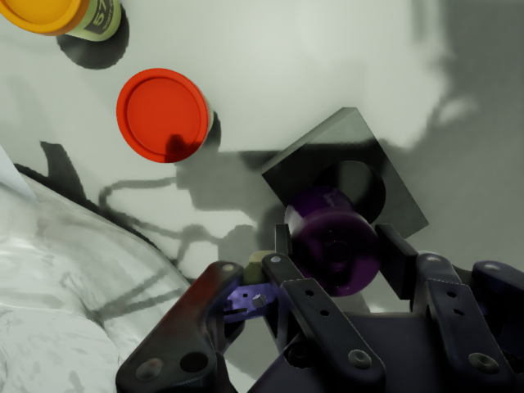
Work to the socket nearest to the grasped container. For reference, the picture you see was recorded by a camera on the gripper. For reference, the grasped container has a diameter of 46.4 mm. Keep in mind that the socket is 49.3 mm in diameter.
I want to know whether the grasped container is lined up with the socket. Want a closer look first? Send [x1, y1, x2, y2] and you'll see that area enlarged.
[200, 90, 430, 320]
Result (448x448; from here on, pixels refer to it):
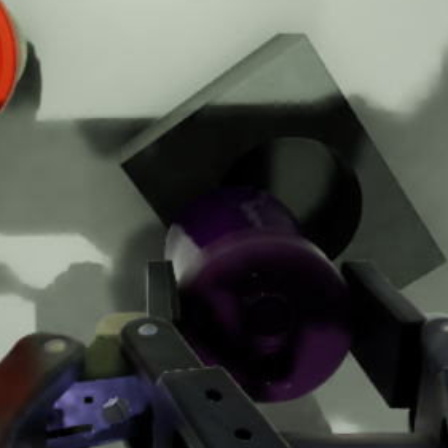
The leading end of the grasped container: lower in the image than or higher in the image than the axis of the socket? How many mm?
14.2 mm lower
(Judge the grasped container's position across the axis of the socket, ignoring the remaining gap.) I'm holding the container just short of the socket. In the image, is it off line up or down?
down
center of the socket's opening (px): (287, 210)
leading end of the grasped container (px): (233, 251)
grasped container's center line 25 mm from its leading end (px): (246, 281)
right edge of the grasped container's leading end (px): (302, 252)
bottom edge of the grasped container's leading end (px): (229, 313)
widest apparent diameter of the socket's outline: 152 px
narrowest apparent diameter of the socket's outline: 138 px
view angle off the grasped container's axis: 22.5°
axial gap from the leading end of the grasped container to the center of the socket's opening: 1.5 mm
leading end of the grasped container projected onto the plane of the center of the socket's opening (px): (232, 249)
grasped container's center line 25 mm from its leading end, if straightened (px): (246, 281)
